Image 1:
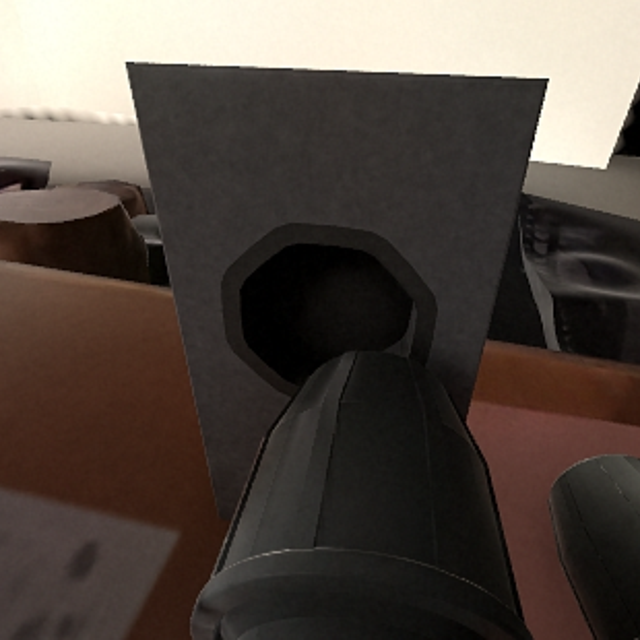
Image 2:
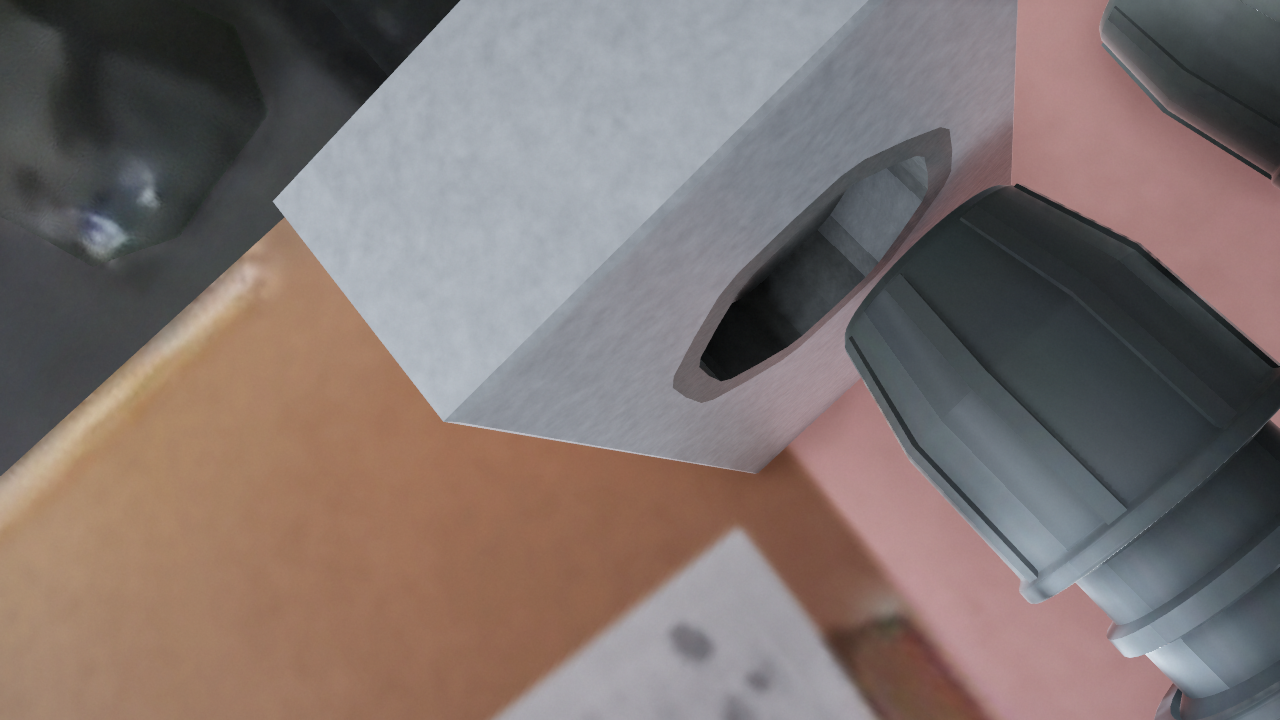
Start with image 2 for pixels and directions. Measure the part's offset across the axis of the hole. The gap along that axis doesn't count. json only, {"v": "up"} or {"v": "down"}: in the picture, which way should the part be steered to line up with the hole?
{"v": "down"}
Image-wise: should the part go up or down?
Down
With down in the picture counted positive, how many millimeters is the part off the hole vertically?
-12 mm
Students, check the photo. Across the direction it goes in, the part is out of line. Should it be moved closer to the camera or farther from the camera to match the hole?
Closer
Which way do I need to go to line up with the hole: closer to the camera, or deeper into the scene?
Closer to the camera.
